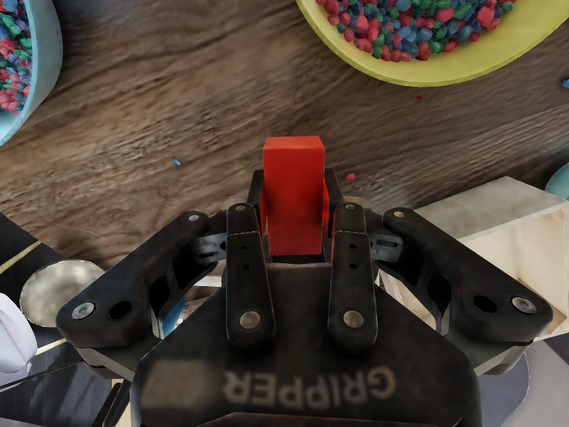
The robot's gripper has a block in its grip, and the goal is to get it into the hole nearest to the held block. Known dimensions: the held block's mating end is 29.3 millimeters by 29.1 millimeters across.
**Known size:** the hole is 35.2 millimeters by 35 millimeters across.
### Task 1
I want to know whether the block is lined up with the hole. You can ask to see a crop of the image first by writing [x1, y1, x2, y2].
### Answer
[190, 70, 440, 320]
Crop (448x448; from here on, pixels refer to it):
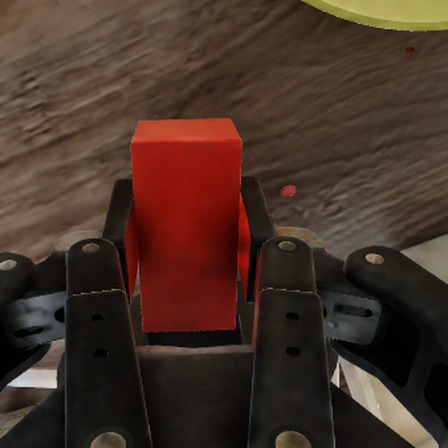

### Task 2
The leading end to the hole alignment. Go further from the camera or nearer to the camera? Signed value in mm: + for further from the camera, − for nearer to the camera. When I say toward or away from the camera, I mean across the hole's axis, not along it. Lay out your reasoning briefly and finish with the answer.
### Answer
Leading end at x=188, y=307, hole at x=193, y=343
Gap along the axis ≈ 11.9 mm
Pushed straight in, it lands at x=192, y=337
Its miss has a component of 6.5 px further from the camera
Scale that way ≈ 1.63 px/mm
Offset = 6.5 / 1.63 = 4.0 mm
Answer: -4.0

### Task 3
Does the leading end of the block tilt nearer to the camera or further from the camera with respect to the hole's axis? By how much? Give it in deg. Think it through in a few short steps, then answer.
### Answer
Leading end at x=188, y=307
50 mm back along its center line: x=185, y=162
If it were straight, that would be at x=165, y=162
The difference has a component of 1.6 px nearer to the camera
At about 0.81 px/mm, that's 1.6 / 0.81 = 2.0 mm
Its back end leans asin(2.0 / 50) = 2° that way, so its leading end points further from the camera
Answer: Further, 2°

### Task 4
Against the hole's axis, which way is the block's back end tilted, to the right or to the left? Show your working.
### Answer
Leading end at x=188, y=307
50 mm back along its center line: x=185, y=162
If it were straight, that would be at x=165, y=162
The difference has a component of 19.8 px to the right
At about 3.38 px/mm, that's 19.8 / 3.38 = 5.9 mm
Its back end leans asin(5.9 / 50) = 7° that way, so its leading end points to the left
Answer: Right

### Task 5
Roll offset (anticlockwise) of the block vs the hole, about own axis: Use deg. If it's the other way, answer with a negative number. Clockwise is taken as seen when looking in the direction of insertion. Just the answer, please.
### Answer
-1
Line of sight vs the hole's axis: 56°
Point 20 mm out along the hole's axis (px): x=185, y=292
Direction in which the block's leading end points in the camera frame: [0.03, 0.90, 0.44]
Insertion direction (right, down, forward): [0.15, 0.90, 0.41]
